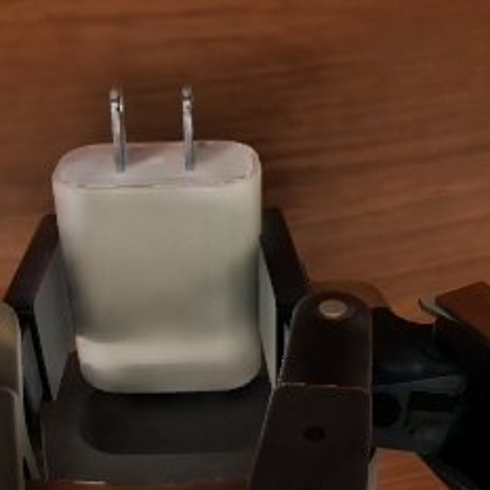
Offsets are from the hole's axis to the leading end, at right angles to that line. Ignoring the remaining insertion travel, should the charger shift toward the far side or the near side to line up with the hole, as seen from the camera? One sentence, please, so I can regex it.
It should shift toward the near side.

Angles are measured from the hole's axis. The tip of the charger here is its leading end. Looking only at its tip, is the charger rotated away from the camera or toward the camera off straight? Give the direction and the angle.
Away from the camera, 8°

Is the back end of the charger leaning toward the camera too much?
Yes

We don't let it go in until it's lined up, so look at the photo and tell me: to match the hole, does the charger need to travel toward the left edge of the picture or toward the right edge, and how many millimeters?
Toward the right edge, 2.0 mm

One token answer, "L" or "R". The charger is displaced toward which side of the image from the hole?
L
